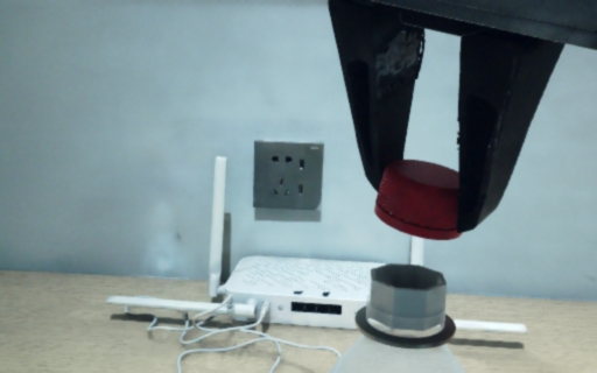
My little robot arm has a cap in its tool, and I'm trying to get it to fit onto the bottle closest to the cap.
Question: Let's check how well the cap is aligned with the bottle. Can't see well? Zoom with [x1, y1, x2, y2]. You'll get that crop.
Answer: [340, 130, 510, 300]
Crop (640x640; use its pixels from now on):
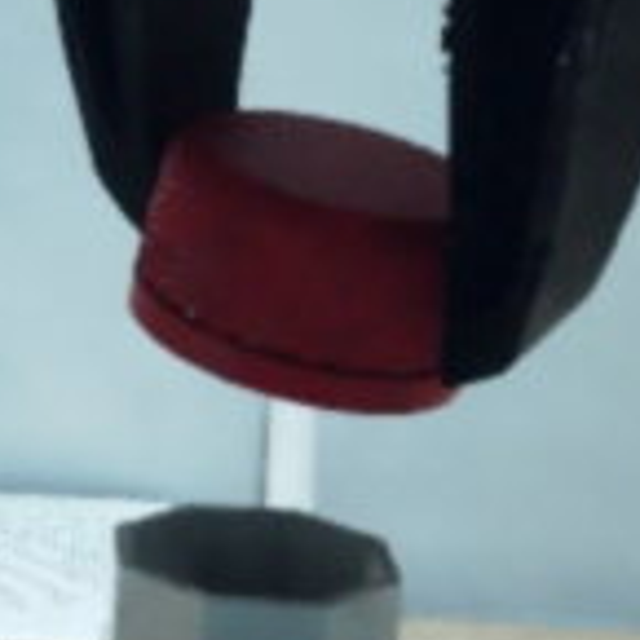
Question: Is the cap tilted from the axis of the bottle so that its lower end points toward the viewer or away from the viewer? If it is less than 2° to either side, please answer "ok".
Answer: away
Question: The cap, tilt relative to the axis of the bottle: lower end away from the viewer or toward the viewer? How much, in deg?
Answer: away, 8°
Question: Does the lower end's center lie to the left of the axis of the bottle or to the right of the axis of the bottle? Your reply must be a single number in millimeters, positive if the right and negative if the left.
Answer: 2.2
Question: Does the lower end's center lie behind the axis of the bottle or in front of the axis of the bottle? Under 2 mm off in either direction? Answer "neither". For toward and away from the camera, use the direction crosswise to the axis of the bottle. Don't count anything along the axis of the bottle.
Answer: behind
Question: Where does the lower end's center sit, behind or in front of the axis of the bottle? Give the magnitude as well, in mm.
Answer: behind, 11.7 mm
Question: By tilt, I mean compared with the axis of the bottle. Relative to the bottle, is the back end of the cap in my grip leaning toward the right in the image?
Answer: Yes
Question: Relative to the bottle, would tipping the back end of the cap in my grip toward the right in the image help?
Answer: No
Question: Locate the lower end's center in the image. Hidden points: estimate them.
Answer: (294, 335)
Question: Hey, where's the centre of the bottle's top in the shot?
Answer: (254, 551)
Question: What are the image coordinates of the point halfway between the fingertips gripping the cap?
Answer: (329, 278)
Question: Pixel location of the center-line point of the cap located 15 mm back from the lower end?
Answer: (336, 182)
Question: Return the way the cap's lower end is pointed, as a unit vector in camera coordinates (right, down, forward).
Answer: [-0.17, 0.92, 0.35]
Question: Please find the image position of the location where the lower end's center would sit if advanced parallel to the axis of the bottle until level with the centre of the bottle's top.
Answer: (282, 510)
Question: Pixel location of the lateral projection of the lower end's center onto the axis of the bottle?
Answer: (266, 366)
